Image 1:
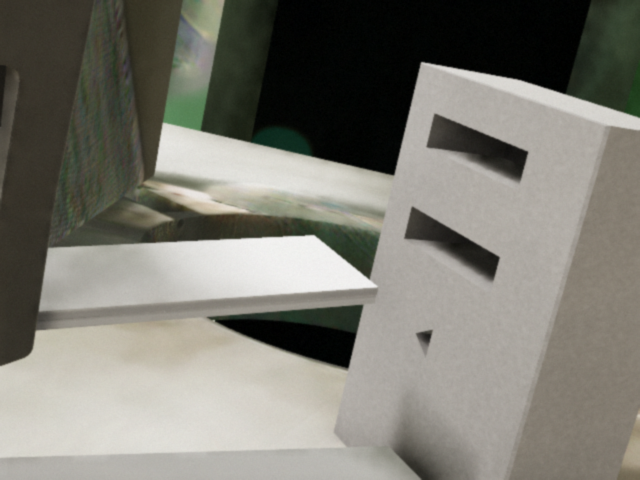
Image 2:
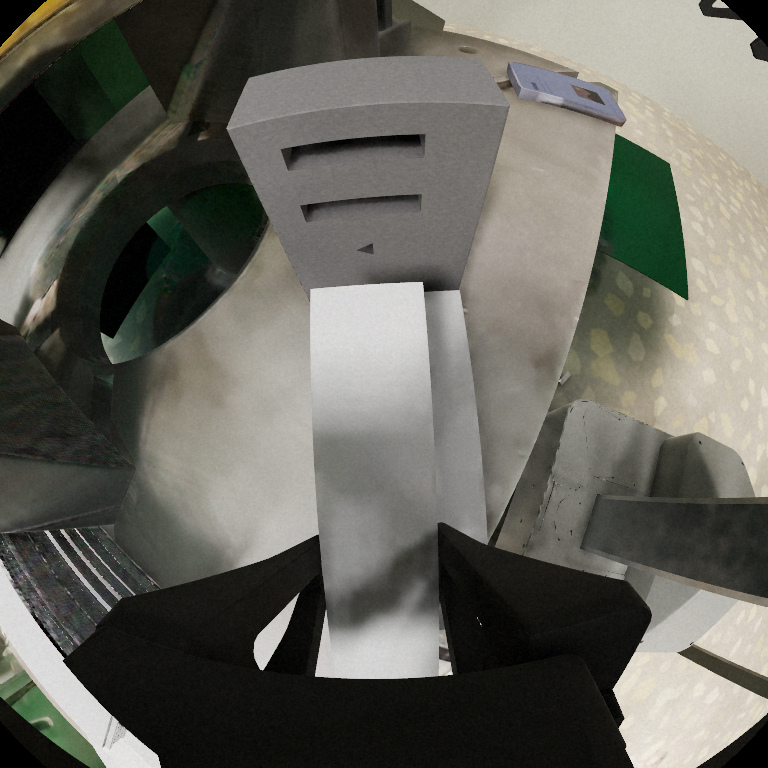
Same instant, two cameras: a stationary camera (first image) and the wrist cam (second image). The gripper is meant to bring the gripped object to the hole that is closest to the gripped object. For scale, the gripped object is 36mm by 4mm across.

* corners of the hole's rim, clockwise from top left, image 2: (300, 205), (421, 194), (420, 211), (306, 222)
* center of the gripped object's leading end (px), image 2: (366, 287)
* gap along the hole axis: 28.9 mm

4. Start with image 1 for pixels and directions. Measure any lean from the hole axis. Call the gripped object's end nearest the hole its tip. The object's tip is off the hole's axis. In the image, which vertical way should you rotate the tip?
Down

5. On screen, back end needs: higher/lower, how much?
Higher, 7°
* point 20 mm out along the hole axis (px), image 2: (363, 252)

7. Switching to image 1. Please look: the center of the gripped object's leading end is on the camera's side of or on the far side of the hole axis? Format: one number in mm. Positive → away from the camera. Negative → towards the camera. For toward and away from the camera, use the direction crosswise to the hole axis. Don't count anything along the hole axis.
2.2

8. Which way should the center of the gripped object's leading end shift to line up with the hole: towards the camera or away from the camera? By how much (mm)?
2.2 mm towards
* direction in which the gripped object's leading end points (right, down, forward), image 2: [-0.05, -0.99, 0.12]
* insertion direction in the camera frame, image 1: [0.88, 0.07, 0.47]
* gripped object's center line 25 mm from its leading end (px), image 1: (246, 273)
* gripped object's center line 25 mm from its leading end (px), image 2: (369, 362)
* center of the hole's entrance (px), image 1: (448, 247)
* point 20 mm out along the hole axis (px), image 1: (381, 241)
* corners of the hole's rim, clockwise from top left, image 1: (411, 206), (500, 257), (490, 294), (403, 238)
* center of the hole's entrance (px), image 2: (361, 207)

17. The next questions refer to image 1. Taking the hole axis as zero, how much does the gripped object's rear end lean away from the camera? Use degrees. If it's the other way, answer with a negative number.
3

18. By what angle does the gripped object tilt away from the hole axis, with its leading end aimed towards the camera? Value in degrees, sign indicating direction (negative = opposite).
3

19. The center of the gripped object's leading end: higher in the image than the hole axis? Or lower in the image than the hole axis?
lower

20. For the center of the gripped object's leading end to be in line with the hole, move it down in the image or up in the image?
up

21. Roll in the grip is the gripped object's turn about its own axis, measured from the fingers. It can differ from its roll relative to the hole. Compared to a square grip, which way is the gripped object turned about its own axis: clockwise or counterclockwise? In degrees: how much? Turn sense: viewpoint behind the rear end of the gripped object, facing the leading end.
1° clockwise
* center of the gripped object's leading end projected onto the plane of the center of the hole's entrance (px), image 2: (363, 220)
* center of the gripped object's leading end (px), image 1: (343, 267)
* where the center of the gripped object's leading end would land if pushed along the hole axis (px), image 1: (441, 273)
